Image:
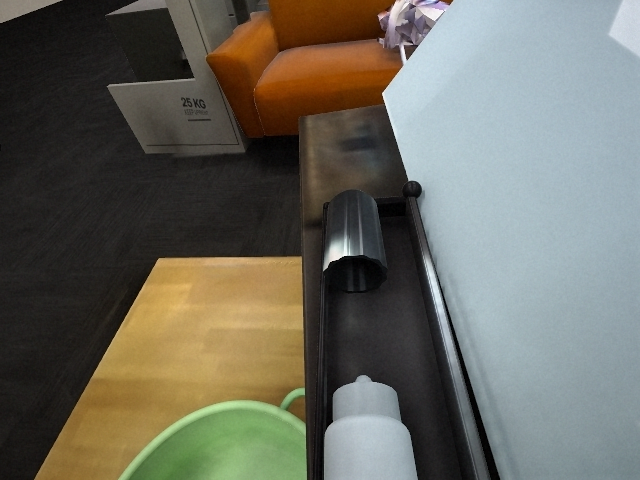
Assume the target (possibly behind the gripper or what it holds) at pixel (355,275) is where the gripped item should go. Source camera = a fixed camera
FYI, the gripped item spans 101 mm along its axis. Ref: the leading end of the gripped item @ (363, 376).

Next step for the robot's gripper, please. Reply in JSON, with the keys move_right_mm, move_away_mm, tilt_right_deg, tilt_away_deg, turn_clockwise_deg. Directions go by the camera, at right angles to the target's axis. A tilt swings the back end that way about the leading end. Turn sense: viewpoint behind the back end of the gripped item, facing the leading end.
{"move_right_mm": -0.8, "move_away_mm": -3.0, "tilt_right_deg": -1, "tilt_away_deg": 7, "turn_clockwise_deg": 0}
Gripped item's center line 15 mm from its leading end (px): (368, 447)
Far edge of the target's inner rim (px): (356, 291)
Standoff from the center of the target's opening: 2.7 cm
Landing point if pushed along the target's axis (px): (358, 281)
